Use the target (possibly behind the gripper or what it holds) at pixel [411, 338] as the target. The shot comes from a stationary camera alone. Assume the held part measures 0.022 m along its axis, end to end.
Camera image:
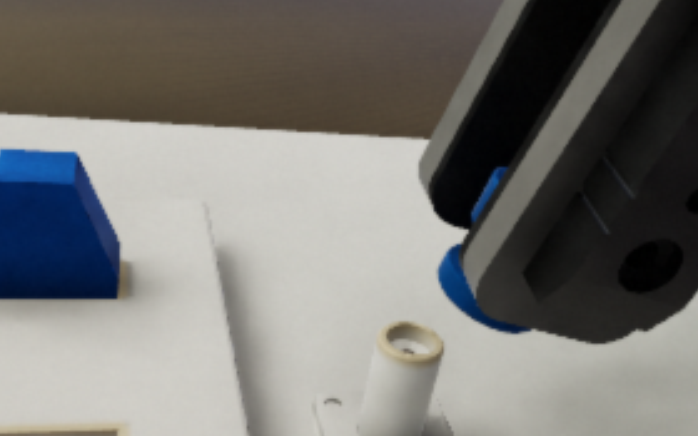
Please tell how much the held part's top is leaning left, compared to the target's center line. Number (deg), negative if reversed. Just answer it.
-14.5
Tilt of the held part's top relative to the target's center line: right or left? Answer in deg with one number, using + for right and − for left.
+14.5
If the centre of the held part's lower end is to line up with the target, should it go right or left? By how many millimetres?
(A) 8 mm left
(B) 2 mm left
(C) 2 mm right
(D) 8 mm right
A
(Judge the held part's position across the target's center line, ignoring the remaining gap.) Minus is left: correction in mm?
-8 mm
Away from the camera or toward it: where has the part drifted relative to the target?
Away from it
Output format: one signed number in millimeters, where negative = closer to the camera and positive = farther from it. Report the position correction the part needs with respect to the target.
-6
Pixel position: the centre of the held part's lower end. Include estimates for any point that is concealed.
(485, 298)
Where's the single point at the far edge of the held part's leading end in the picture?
(489, 273)
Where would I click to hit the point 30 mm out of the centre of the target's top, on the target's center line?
(465, 105)
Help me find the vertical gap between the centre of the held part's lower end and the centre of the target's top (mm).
4
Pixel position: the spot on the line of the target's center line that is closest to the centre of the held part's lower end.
(418, 308)
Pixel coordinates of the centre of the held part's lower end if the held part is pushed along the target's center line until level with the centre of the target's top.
(477, 327)
